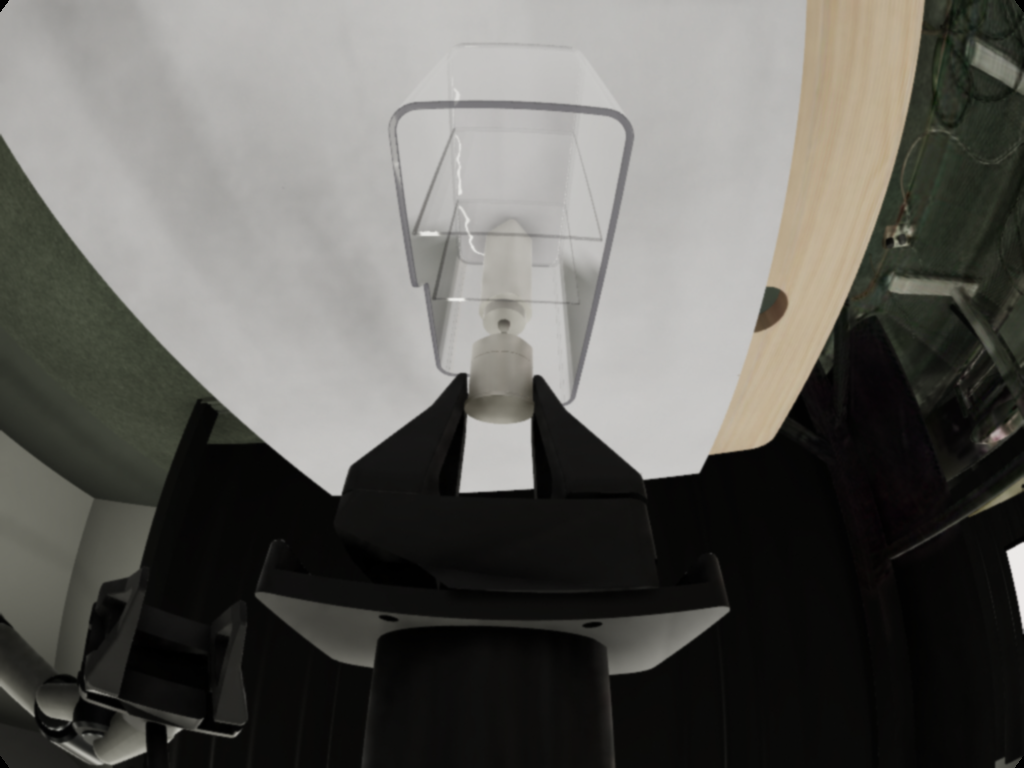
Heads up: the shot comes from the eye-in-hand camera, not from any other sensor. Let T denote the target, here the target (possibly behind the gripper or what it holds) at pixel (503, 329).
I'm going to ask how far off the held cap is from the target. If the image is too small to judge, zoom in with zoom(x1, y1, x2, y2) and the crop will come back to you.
zoom(420, 270, 570, 420)
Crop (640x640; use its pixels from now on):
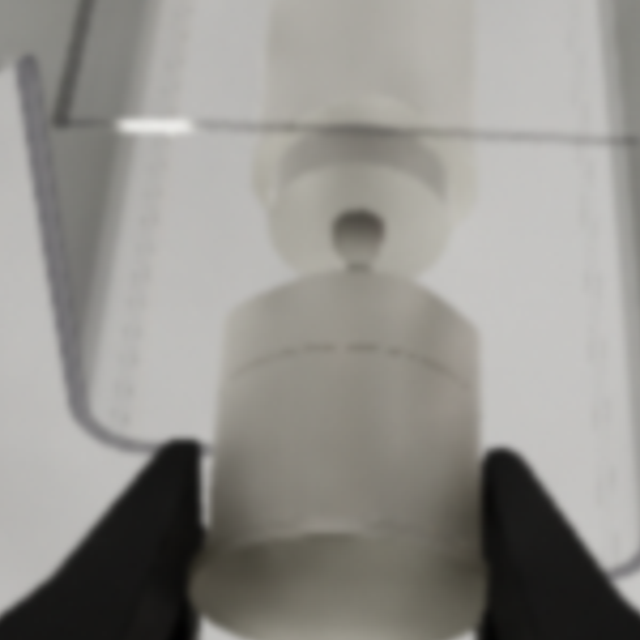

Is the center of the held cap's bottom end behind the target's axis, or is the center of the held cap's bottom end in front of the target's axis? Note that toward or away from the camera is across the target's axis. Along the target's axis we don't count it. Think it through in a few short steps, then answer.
Leading end at [351, 341], target at [358, 255]
Gap along the axis ≈ 19.2 mm
Pushed straight on, it lands at [357, 196]
Its miss has a component of 59.0 px toward the viewer
Scale that way ≈ 6.88 px/mm
Offset = 59.0 / 6.88 = 8.6 mm
So: in front

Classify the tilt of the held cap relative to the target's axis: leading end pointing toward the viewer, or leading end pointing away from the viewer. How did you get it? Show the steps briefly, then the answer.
If it were straight, the held cap would be seen about 49° from end-on
It's seen about 59° from end-on
Its back end leans 59 - 49 = 10° away from the viewer, so its leading end points toward the viewer
So: toward

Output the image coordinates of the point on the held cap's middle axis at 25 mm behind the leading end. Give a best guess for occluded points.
[342, 588]

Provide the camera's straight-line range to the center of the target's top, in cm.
19.2 cm

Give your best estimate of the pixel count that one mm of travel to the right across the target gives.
9.7

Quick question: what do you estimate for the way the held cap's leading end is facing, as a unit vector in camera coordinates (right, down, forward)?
[0.02, -0.89, 0.45]

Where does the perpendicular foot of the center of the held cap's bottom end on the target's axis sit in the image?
[351, 399]
